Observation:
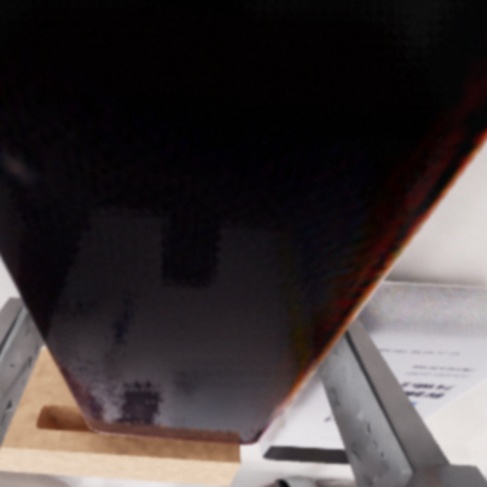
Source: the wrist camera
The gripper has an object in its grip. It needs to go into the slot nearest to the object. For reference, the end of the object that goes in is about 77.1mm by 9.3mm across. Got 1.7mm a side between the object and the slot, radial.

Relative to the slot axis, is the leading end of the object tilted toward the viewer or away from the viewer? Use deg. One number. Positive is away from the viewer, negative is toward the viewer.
+3

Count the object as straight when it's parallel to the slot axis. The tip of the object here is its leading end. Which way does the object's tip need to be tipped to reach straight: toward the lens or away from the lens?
Toward the lens, by 3°.

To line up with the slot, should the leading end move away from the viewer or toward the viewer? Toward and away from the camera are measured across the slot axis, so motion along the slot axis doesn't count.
Away

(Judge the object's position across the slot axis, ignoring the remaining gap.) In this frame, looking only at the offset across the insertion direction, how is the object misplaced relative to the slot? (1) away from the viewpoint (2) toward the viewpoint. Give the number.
2

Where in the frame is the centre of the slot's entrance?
(120, 421)

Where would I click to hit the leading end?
(175, 432)

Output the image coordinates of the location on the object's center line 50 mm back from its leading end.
(179, 381)

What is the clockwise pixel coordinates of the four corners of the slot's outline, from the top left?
(43, 404), (204, 414), (204, 439), (34, 428)

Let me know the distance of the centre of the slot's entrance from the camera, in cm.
16.1 cm

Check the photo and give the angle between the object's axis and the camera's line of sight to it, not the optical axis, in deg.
19°

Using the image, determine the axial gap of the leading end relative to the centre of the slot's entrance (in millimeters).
2.0 mm

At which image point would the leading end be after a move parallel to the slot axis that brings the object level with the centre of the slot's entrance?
(174, 433)

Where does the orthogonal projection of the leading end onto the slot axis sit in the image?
(120, 419)

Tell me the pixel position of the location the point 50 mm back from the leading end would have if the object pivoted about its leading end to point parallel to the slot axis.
(177, 375)
